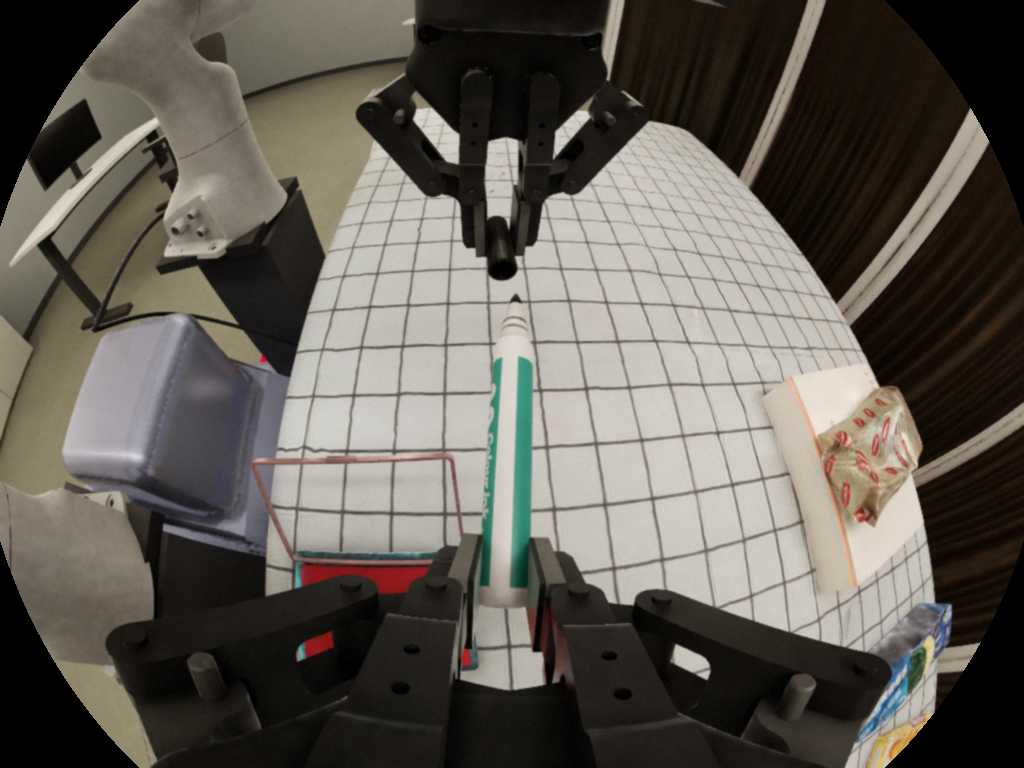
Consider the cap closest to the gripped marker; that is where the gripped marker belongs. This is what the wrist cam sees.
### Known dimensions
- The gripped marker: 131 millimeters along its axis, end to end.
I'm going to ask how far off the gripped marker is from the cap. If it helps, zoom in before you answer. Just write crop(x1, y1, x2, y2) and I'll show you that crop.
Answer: crop(460, 200, 600, 340)
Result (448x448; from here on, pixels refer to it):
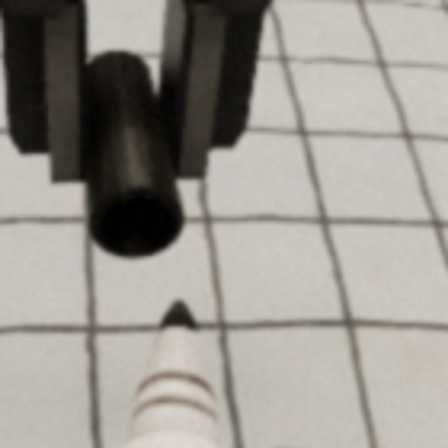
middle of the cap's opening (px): (137, 225)
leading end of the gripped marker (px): (179, 302)
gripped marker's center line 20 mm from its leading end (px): (175, 406)
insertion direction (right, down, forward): [-0.11, -0.86, 0.50]
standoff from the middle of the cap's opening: 26 mm
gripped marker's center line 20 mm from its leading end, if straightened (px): (196, 407)
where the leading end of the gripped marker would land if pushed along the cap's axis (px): (160, 189)
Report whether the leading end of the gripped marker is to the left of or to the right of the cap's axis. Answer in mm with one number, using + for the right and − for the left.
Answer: 5
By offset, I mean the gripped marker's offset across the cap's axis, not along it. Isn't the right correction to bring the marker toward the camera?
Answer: No
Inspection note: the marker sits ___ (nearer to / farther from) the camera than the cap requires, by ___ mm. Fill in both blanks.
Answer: Nearer to, 7 mm
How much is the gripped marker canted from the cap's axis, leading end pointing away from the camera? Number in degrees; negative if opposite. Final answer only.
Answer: 1
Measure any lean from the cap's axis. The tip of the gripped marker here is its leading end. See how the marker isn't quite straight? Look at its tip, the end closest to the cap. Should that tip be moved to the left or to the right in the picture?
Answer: Left
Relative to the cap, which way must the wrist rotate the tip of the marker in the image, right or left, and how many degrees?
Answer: Left, 8 degrees
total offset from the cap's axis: 9 mm
